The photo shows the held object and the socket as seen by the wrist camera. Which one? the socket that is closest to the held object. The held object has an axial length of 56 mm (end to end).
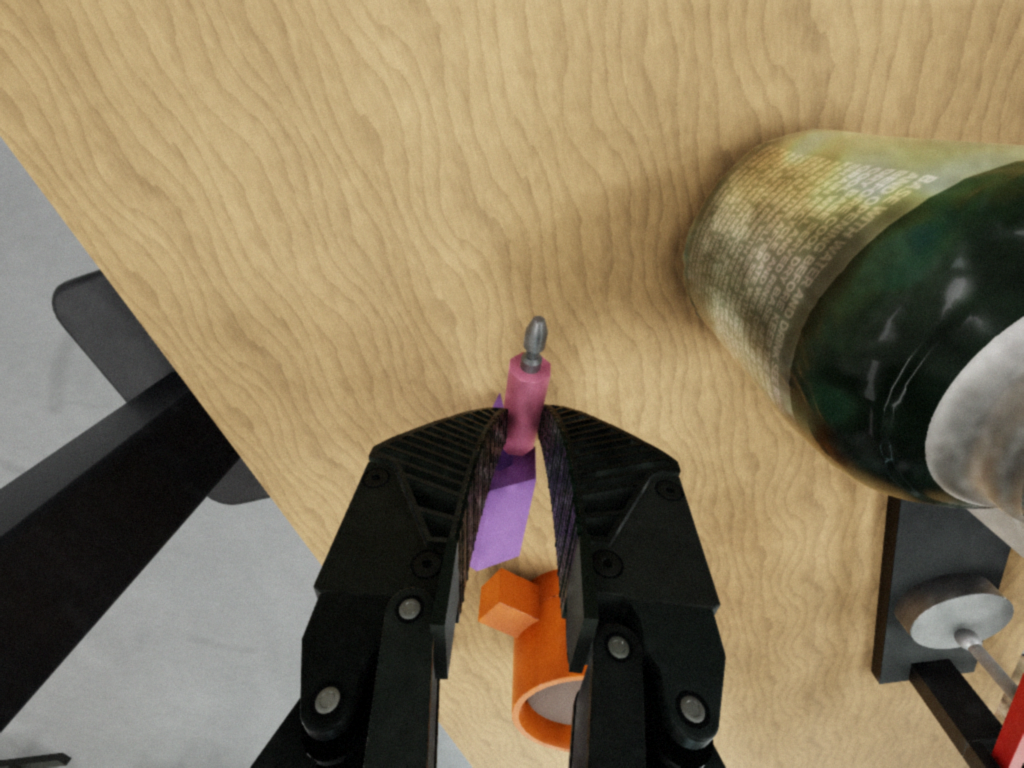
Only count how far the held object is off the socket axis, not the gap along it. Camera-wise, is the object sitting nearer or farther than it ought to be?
farther

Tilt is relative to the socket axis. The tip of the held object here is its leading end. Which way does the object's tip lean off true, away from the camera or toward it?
Away

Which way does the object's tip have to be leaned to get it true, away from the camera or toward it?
Toward
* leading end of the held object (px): (516, 441)
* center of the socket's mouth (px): (493, 456)
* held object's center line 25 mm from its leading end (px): (524, 395)
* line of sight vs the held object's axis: 35 degrees
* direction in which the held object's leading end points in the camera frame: [-0.10, 0.66, 0.75]
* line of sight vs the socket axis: 51 degrees
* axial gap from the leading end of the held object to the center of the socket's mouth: 2.6 mm
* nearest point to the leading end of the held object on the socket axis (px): (494, 450)
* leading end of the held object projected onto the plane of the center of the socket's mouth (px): (515, 447)
